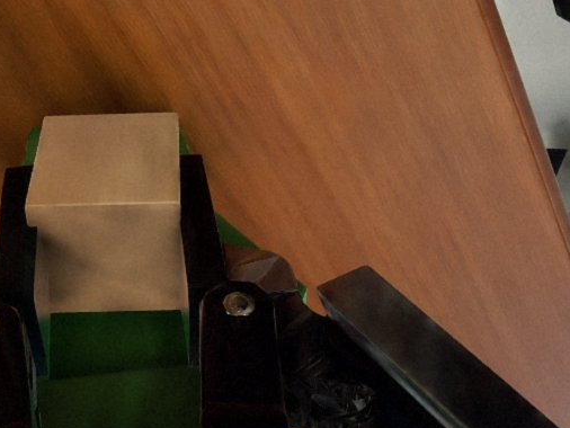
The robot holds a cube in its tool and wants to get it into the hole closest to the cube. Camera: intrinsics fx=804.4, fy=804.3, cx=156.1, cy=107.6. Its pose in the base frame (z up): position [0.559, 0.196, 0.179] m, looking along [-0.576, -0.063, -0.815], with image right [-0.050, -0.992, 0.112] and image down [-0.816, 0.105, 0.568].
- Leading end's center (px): (116,260)
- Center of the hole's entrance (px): (117,307)
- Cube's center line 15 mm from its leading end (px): (111,207)
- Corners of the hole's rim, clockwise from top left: (43,258), (181,244), (203,362), (41,381)
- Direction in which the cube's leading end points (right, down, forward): [0.04, 0.83, 0.56]
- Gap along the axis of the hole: 10 mm
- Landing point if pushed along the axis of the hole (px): (120,293)
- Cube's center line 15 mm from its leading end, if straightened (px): (110,208)
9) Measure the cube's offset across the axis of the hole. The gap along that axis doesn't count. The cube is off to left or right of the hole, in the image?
Right
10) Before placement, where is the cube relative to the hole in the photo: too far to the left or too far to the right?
It's too far to the right.
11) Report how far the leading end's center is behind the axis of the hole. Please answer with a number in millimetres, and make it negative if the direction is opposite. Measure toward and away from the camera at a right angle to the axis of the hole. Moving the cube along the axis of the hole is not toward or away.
4
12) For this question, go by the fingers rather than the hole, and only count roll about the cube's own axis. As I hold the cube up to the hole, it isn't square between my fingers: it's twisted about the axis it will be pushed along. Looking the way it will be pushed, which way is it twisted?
Clockwise
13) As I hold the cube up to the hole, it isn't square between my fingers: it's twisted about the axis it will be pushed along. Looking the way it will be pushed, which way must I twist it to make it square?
Counterclockwise
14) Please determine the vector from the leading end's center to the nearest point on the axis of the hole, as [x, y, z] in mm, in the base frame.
[0.0, 0.8, 3.8]
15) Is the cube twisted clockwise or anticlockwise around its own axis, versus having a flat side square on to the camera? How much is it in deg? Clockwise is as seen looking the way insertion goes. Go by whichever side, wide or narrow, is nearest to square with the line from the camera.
7 degrees clockwise
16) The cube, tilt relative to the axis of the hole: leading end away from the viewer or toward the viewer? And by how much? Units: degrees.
1 degree toward
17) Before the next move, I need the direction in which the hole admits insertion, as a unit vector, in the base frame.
[-1.00, 0.00, 0.00]
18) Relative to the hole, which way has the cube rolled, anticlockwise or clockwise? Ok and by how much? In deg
6 degrees clockwise
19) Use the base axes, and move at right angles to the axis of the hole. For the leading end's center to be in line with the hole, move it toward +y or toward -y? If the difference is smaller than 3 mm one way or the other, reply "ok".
ok
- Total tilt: 1 degree
